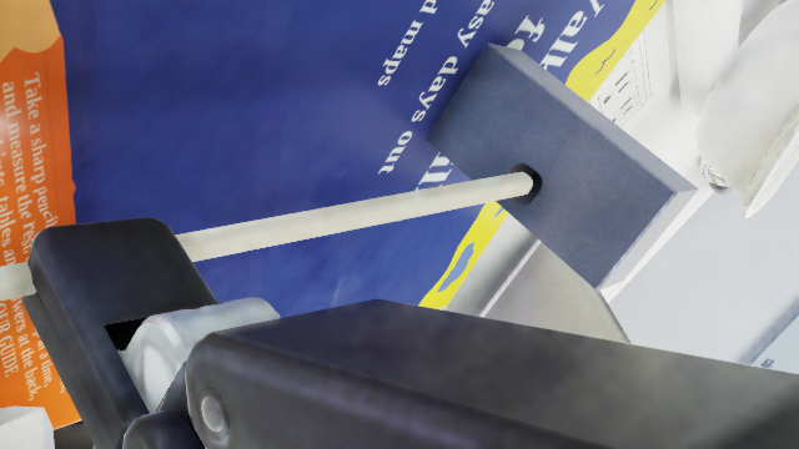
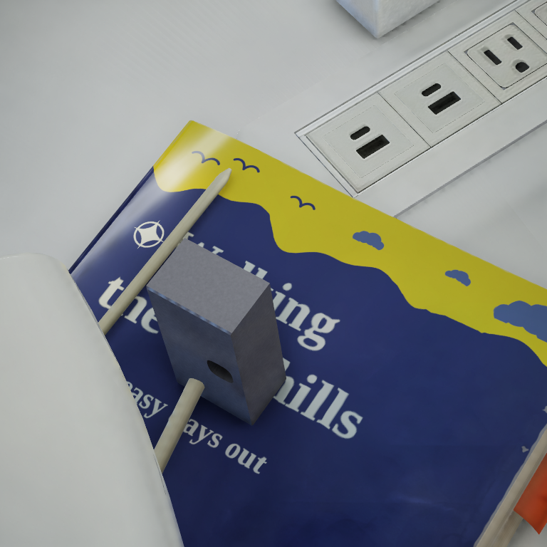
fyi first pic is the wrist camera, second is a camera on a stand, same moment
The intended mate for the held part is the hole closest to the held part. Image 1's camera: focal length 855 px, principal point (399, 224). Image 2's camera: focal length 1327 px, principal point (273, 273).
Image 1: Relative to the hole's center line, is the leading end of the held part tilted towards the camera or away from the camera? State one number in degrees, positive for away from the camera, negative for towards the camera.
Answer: -10

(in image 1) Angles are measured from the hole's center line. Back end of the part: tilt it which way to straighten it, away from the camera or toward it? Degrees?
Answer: Toward the camera, 10°

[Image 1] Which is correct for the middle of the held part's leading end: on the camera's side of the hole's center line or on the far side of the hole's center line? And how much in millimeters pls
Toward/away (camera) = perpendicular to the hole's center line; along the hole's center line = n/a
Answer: 4.1 mm to the camera's side

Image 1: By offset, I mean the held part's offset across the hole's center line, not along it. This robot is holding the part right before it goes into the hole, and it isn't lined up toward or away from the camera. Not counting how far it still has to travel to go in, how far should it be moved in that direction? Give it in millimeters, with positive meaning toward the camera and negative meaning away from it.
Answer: -4.1 mm

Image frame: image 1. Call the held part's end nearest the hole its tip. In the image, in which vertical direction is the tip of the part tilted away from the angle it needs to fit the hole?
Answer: Up
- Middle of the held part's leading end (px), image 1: (524, 183)
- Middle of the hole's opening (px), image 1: (522, 184)
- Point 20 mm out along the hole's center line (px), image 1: (488, 187)
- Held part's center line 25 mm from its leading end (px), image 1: (463, 194)
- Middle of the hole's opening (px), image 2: (220, 371)
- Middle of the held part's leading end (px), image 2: (197, 382)
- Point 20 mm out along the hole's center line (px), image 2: (184, 419)
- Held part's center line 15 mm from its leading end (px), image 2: (177, 423)
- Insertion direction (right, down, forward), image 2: [0.56, -0.73, 0.39]
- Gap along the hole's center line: 7.9 mm
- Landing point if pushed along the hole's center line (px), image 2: (211, 363)
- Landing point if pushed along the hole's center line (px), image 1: (536, 182)
